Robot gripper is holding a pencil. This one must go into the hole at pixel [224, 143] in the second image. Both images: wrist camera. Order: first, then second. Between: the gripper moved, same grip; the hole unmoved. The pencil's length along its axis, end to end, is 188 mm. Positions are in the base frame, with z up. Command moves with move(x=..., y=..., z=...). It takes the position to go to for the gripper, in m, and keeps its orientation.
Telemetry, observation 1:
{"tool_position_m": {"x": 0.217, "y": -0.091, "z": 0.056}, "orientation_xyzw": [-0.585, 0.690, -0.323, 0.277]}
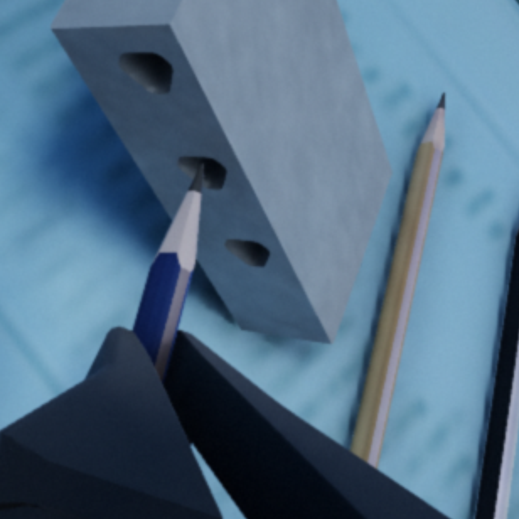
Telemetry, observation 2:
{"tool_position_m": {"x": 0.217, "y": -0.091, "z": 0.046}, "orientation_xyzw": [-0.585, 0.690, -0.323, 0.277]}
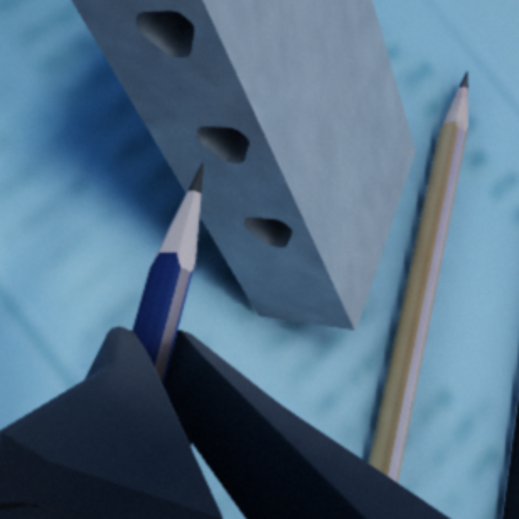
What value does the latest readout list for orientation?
[-0.585, 0.690, -0.323, 0.277]
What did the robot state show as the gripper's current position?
{"x": 0.217, "y": -0.091, "z": 0.046}
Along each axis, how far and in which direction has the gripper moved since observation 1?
{"x": 0.000, "y": 0.000, "z": -0.010}
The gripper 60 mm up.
move(x=0.217, y=-0.091, z=0.106)
